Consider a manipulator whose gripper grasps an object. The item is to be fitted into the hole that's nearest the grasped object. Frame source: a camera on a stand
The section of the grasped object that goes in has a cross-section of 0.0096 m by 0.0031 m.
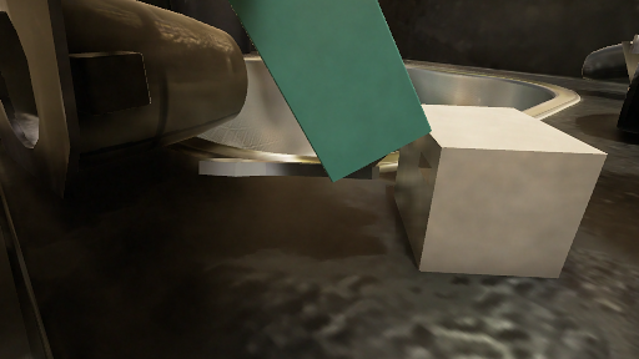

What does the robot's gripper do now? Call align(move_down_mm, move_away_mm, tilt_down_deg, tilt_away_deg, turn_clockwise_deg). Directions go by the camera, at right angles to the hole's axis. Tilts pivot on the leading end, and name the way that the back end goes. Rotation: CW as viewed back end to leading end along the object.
align(-1.7, 5.6, 0, 0, 19)
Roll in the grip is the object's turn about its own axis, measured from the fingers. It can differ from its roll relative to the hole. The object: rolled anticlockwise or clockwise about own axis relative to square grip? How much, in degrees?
13° anticlockwise
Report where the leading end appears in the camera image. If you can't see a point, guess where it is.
[378, 172]
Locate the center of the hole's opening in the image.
[424, 167]
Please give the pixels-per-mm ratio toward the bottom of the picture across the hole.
3.8
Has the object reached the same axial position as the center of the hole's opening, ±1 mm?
no
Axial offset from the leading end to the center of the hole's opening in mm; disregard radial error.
12.7 mm
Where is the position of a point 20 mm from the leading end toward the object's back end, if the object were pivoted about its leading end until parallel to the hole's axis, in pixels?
[298, 168]
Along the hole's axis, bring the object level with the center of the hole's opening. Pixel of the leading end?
[430, 174]
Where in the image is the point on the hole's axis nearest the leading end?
[375, 165]
